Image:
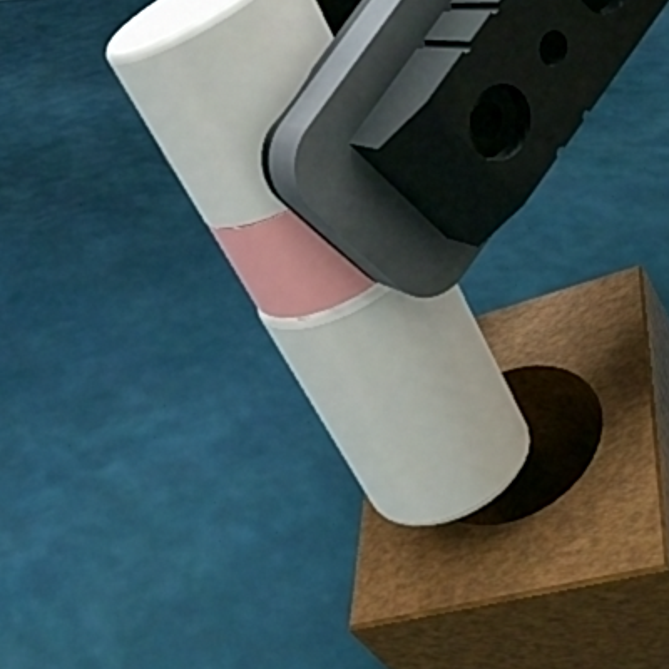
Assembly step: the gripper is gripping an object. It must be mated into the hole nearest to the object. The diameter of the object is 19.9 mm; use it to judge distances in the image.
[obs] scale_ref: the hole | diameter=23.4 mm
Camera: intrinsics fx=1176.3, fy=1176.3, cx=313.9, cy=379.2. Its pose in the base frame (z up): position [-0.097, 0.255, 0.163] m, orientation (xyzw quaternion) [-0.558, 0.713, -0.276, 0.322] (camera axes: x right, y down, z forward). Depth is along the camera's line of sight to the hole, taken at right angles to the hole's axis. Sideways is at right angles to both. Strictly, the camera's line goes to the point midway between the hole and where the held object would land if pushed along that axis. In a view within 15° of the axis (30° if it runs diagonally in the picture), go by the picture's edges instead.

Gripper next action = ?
Tilt the object's rear end 7° left and 9° to the near side, pivoting on its leading end. Shift the object 7 mm right and 3 mm to the far side. Then push it straight in.
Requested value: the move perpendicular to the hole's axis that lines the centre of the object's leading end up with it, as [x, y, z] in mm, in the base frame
[3.8, -6.2, 2.6]
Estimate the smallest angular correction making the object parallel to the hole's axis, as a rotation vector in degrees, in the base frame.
[-6, -9, 4]
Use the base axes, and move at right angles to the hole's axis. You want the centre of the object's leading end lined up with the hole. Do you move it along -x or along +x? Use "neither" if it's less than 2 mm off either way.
+x
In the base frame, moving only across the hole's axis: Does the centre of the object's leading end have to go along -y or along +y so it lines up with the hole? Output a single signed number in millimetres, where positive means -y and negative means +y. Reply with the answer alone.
6
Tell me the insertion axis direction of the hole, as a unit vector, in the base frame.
[0.00, -0.38, -0.92]
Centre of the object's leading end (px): (451, 467)
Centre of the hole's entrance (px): (508, 442)
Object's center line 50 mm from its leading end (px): (246, 92)
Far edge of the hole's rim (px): (467, 390)
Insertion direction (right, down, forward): [0.51, 0.61, 0.60]
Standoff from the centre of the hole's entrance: 5 mm
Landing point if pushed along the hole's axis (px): (468, 490)
